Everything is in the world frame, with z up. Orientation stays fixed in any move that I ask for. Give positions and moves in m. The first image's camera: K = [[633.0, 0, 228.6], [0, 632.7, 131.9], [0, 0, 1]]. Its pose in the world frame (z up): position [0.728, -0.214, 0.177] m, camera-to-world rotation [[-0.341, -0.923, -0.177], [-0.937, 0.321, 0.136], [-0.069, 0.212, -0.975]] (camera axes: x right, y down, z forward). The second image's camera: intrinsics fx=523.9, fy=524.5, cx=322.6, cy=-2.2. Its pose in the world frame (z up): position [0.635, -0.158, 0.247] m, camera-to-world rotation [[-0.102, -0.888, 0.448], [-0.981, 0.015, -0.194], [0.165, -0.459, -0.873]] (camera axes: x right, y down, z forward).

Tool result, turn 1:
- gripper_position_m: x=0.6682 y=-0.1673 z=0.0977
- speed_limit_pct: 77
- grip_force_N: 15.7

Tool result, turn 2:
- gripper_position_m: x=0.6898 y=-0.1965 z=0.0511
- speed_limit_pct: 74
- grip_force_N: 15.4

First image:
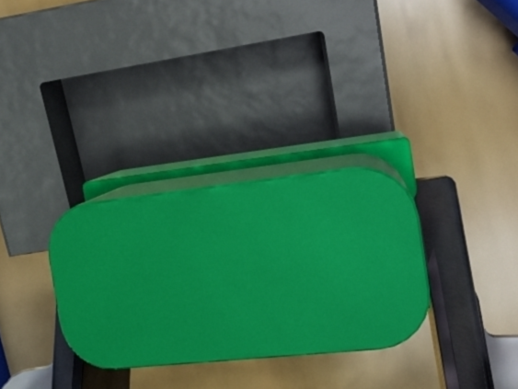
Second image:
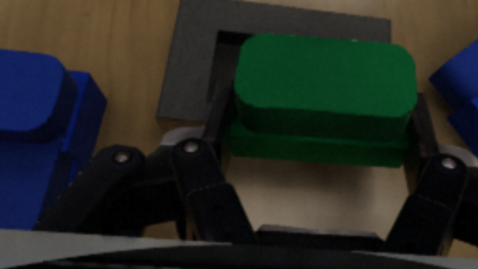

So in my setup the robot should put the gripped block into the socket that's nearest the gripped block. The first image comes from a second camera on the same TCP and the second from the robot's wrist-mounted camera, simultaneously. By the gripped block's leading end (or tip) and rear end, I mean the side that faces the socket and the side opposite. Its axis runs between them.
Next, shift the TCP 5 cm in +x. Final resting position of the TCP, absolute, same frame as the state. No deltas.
x=0.7398 y=-0.1965 z=0.0511

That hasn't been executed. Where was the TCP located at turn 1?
x=0.6682 y=-0.1673 z=0.0977

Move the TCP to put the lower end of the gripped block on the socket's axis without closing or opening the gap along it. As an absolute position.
x=0.7130 y=-0.1875 z=0.0511
